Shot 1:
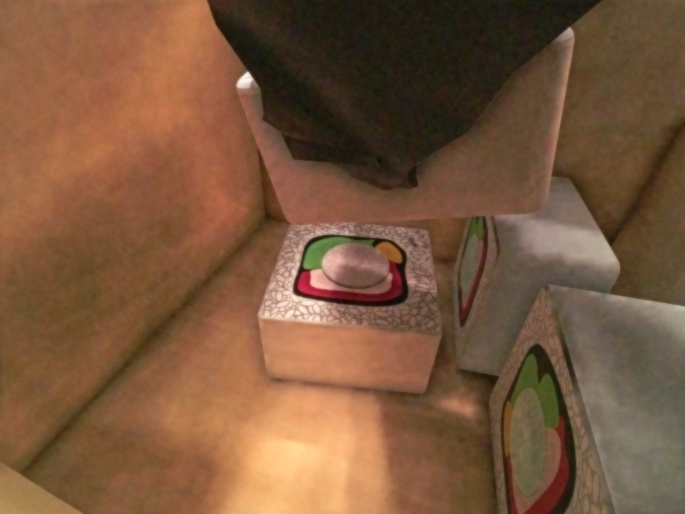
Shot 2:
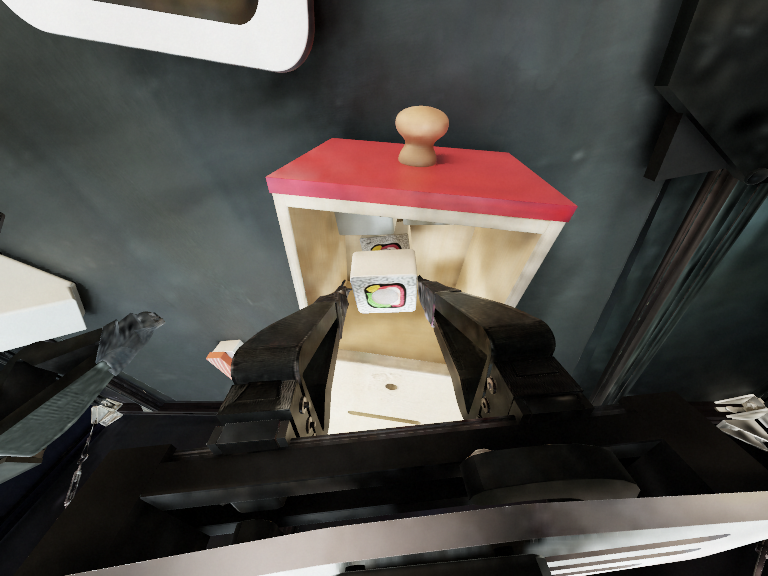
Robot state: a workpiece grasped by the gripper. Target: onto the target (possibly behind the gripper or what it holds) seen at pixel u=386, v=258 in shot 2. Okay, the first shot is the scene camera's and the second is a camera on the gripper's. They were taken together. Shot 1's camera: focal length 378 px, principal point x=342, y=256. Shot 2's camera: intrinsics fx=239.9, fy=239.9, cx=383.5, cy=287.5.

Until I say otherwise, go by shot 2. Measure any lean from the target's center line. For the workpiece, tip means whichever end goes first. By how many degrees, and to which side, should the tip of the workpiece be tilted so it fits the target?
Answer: 9° to the right

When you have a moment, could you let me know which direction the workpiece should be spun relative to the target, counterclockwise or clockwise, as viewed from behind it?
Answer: Counterclockwise

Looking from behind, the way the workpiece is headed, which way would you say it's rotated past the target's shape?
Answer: Clockwise.

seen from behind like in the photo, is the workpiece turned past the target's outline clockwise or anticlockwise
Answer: clockwise

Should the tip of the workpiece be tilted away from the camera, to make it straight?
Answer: Yes

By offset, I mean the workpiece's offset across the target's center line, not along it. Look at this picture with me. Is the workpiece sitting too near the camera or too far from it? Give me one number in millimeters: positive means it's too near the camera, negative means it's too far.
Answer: +9.8 mm

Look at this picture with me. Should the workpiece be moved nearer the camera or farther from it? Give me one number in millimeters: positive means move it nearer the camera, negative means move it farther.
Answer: -9.8 mm
